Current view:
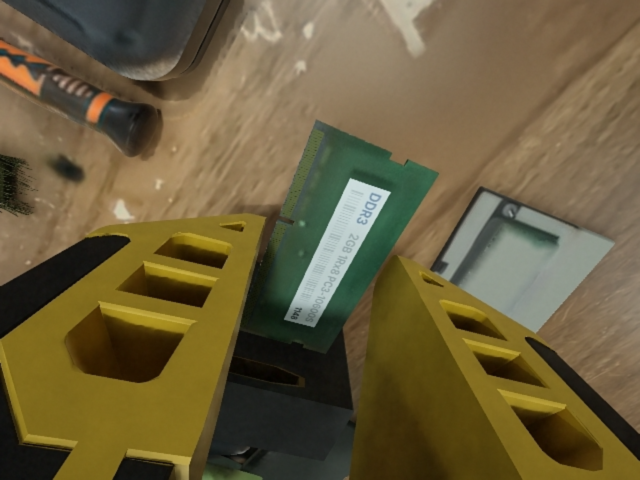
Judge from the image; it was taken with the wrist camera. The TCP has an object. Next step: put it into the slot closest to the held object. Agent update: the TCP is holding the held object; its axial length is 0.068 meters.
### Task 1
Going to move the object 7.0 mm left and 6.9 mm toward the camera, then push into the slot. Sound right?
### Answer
No. Swing the object's rear end 3° left and 7° away from the camera, pivoting on its leading end. Then make that move, and slide it straight in.

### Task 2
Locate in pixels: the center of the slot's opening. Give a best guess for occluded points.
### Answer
(247, 367)

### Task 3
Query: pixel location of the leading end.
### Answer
(281, 340)

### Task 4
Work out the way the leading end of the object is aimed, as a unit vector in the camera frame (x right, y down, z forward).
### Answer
[-0.37, 0.78, 0.51]

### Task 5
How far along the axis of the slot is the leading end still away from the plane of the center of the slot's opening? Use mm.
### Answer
9.0 mm

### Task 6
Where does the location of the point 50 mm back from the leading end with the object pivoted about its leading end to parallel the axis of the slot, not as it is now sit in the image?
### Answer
(339, 203)
